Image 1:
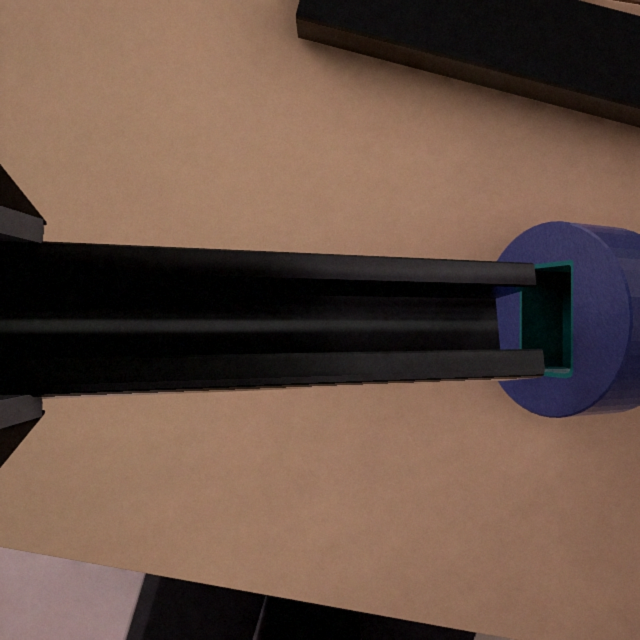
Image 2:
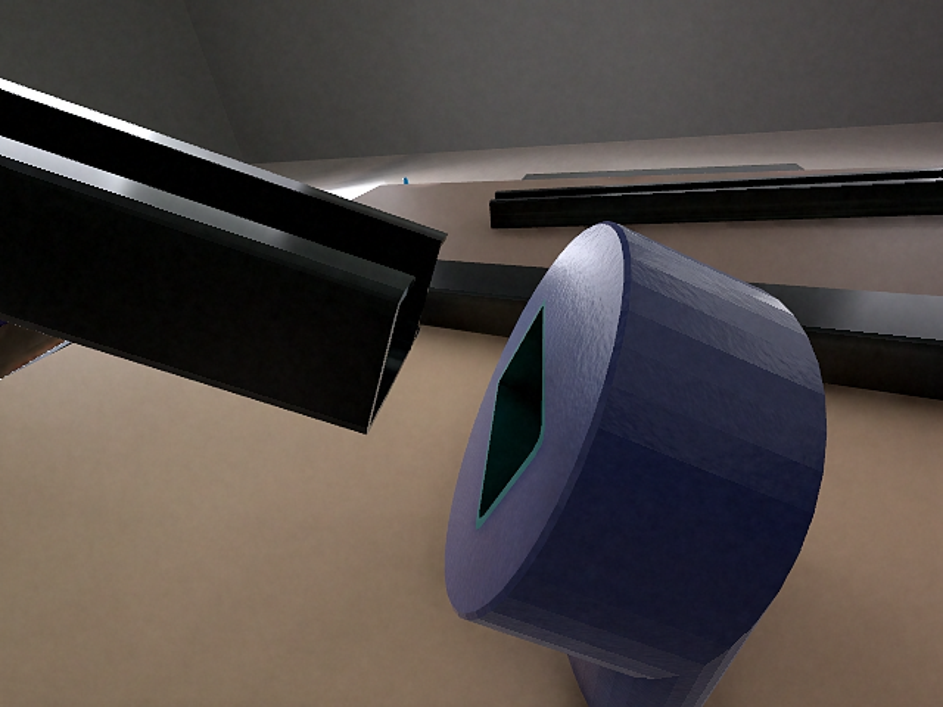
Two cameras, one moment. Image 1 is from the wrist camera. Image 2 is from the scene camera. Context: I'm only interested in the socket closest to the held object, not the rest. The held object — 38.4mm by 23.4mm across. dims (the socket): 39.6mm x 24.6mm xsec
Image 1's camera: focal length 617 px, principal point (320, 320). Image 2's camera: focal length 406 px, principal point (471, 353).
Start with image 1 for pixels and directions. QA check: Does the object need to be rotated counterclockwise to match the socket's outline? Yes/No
No
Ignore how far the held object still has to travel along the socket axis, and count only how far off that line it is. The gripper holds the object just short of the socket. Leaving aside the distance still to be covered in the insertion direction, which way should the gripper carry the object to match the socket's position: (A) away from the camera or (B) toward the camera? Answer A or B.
A
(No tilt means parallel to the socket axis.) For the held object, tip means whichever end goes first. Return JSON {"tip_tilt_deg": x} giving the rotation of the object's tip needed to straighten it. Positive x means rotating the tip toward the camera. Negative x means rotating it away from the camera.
{"tip_tilt_deg": -4}
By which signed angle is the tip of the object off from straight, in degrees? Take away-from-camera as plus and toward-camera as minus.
-4°
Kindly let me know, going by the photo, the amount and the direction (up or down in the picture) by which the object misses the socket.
Down, 2 mm
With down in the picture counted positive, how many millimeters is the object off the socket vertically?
2 mm
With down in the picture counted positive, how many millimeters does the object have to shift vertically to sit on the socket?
-2 mm
